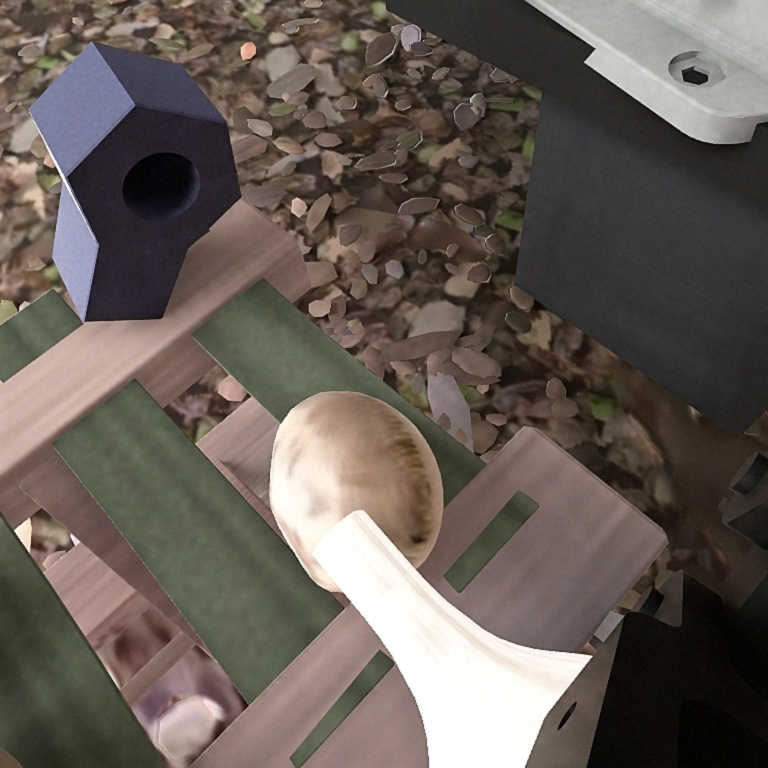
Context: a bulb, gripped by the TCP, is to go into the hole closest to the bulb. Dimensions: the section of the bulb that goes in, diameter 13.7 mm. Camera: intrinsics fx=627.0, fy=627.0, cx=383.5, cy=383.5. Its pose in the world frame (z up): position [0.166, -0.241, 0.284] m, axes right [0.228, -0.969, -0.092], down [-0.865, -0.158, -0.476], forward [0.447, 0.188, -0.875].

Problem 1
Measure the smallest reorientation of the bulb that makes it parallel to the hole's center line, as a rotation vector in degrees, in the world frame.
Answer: [-8, 8, -9]
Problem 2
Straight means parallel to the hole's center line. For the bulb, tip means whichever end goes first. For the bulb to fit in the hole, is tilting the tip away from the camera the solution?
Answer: Yes
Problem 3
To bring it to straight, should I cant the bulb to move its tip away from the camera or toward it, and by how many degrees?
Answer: Tip away from the camera, 11.5°
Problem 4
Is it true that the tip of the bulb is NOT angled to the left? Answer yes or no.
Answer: no
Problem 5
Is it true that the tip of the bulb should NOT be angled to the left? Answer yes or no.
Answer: yes
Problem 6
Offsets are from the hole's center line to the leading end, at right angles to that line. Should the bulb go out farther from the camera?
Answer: Yes
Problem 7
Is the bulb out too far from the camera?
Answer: No
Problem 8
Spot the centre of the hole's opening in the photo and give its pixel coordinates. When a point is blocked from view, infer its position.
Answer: (162, 188)
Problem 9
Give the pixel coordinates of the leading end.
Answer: (335, 529)
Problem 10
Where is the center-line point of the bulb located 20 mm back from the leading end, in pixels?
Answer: (416, 623)
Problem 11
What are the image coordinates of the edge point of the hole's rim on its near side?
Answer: (144, 157)
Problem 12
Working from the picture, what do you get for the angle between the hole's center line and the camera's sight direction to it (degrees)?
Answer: 39.0
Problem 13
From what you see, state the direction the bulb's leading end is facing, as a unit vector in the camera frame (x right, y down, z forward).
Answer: [-0.67, -0.70, 0.24]
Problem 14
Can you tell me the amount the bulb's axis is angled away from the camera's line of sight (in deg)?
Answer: 83.1
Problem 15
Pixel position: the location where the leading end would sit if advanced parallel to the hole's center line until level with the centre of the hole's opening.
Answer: (131, 194)
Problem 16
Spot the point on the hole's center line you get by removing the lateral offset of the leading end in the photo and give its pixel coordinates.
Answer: (372, 510)
